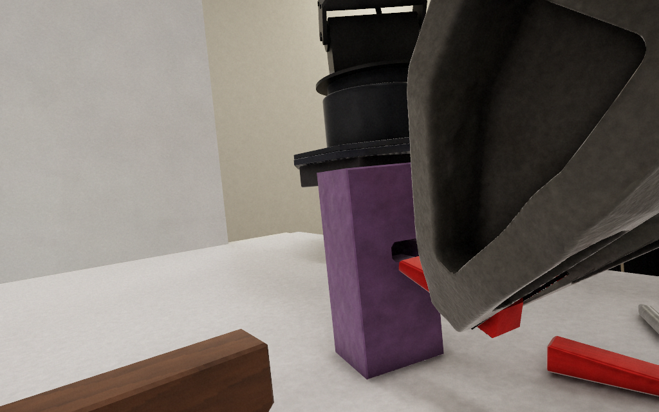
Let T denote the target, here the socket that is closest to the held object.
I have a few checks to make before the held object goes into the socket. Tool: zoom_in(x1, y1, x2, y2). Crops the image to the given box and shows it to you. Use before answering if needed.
zoom_in(340, 200, 460, 320)
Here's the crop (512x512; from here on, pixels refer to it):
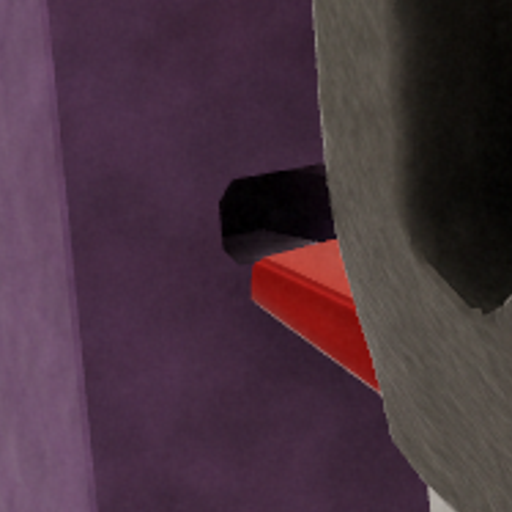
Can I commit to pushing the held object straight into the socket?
No. Tilt the held object's tail end 11° toward the top of the picture and 8° to the near side, pivoting on its leading end. Move the held object 4.2 mm toward the top of the picture and 6.1 mm to the far side. Then slide it straight in.
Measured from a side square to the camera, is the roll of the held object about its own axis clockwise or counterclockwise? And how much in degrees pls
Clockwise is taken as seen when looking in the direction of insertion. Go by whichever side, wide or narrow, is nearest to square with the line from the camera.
35° counterclockwise
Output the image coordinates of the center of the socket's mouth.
[284, 213]
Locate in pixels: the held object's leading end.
[298, 265]
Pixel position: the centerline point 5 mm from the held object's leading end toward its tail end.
[337, 287]
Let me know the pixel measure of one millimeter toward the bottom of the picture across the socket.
10.9
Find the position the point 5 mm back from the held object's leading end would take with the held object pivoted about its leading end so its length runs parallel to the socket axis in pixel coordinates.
[333, 274]
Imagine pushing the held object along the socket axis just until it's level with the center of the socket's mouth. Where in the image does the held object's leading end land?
[219, 245]
